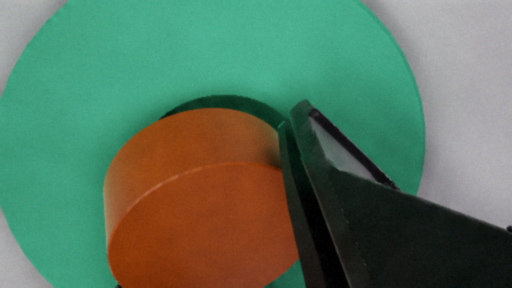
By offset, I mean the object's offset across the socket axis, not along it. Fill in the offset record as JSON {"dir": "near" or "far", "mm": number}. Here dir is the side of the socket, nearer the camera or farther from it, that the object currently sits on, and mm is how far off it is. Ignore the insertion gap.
{"dir": "near", "mm": 4}
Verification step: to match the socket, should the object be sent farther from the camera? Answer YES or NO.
YES
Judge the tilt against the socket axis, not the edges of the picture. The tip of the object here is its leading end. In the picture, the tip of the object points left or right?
left
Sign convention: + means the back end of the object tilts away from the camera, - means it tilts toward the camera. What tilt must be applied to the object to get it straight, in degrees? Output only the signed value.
-16
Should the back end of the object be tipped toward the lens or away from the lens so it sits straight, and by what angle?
Toward the lens, 16°
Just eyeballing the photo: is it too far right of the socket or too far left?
It's too far left.
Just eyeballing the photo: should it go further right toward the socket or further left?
It should go further right.
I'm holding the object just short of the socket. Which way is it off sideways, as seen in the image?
Left.
